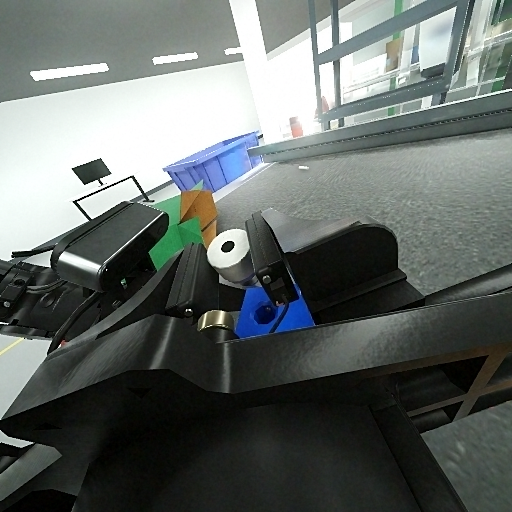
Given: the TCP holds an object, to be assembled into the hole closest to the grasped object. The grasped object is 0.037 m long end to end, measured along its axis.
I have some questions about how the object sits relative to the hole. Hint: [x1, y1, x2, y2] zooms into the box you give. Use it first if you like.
[170, 210, 350, 390]
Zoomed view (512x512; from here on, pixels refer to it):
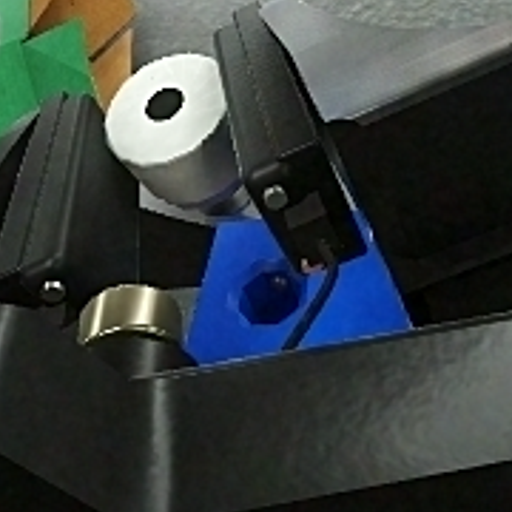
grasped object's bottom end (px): x=230, y=196
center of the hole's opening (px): x=266, y=291
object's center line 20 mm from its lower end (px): x=198, y=151
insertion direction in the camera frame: [0.30, 0.77, 0.56]
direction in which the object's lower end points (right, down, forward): [0.32, 0.56, 0.77]
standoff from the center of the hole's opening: 33.1 mm
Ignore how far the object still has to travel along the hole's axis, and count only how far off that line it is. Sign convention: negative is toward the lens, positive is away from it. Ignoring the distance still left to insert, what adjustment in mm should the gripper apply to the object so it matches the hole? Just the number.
-2.2
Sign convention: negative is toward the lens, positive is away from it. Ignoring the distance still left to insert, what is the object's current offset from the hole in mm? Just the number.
2.2
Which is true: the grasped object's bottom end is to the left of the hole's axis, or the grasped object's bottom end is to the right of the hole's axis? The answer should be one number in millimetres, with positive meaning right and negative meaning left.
1.5
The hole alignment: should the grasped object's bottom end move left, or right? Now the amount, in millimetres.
1.5 mm left
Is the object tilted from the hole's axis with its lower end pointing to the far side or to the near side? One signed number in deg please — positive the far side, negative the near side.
16
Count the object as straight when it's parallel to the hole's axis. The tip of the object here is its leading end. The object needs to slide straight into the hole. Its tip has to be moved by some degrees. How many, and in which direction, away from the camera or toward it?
16 degrees, toward the camera.
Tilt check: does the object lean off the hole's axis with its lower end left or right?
right
